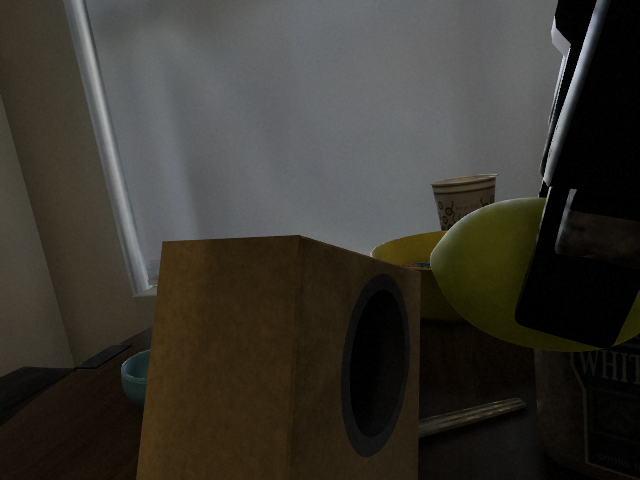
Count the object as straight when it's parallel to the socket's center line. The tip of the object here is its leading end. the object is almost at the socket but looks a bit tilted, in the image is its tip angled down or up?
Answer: its tip is angled up.
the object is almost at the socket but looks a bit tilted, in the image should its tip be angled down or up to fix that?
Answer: its tip should be angled down.
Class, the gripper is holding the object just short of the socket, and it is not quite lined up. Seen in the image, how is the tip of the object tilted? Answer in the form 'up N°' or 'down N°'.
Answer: up 8°
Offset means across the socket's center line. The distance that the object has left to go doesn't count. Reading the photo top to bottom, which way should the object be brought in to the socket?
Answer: Toward the bottom
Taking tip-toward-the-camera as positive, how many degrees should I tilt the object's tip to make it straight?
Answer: -7 degrees
